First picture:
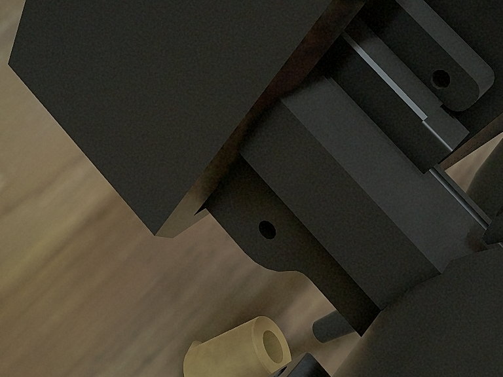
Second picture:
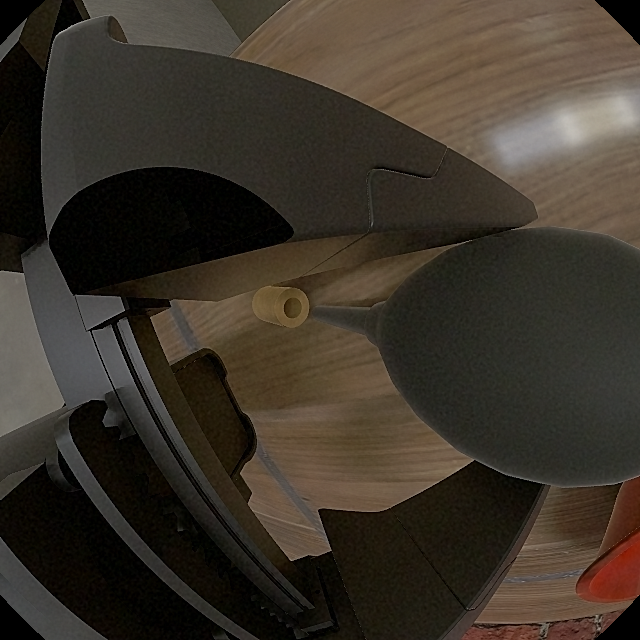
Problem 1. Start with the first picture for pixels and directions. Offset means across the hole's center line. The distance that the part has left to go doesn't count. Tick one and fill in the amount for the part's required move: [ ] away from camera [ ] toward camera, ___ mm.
Toward camera, 5 mm
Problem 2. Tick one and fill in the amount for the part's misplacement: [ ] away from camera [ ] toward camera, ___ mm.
Away from camera, 5 mm
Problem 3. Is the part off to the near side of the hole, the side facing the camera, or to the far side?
far
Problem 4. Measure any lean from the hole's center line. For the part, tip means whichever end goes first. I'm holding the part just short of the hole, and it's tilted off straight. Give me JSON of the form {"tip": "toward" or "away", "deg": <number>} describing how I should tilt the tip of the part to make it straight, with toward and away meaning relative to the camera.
{"tip": "toward", "deg": 3}
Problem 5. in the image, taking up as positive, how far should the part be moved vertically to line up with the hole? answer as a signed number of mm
+2 mm
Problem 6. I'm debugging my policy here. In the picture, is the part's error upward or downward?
Downward
